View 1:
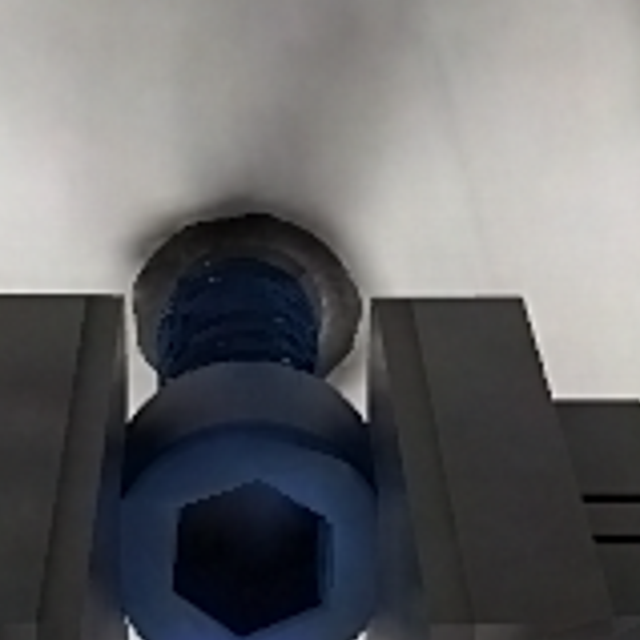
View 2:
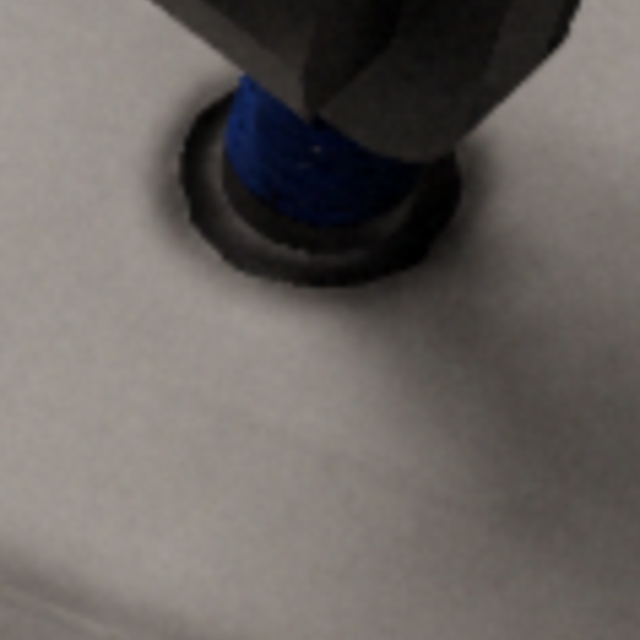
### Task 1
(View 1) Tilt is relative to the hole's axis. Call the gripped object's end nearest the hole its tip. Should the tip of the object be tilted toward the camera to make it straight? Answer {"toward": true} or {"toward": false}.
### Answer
{"toward": true}
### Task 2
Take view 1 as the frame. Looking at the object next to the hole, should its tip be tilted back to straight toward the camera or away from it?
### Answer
Its tip should be tilted back toward the camera.
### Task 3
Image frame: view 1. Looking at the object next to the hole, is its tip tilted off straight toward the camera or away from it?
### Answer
Its tip is tilted off away from the camera.
